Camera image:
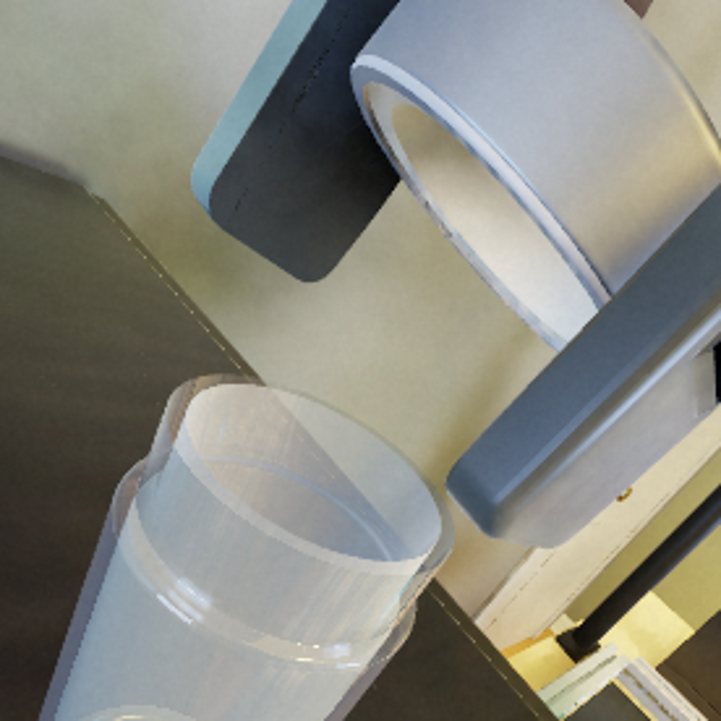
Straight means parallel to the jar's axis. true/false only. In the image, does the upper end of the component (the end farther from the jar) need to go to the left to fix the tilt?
true
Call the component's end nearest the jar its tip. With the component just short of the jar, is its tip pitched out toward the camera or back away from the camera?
Out toward the camera
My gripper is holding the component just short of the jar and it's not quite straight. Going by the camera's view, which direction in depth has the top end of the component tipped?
Away from the camera
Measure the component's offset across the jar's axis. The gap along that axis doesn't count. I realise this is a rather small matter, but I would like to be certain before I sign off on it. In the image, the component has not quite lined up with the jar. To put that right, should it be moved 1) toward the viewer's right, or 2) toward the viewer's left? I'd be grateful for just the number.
2
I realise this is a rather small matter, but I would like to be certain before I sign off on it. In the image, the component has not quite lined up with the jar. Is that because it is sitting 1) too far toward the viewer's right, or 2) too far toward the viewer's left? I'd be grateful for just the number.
1
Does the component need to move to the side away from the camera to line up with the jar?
No
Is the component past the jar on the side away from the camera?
Yes
